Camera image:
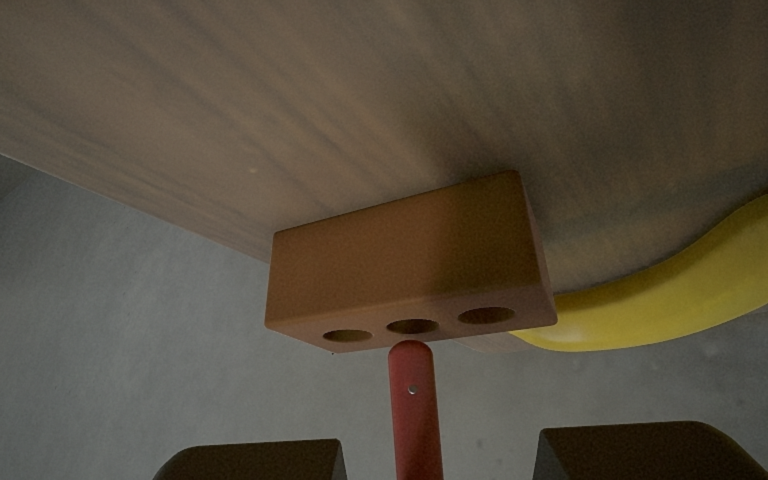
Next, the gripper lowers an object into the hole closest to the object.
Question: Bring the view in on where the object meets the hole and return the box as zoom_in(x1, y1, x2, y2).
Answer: zoom_in(290, 270, 500, 480)
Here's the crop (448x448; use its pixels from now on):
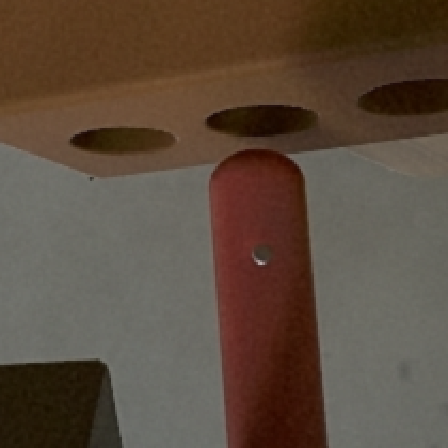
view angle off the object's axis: 75 degrees
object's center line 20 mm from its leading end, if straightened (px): [261, 272]
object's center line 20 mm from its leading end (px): [263, 271]
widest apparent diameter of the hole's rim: 113 px
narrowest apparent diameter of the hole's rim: 30 px
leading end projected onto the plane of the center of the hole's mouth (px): [252, 123]
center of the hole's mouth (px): [262, 120]
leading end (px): [254, 152]
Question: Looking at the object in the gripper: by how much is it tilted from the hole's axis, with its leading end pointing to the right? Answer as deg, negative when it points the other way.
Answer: -1
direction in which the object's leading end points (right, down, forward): [-0.05, -0.88, 0.47]
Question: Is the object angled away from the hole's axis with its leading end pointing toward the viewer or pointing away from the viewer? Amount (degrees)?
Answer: 1 degree away
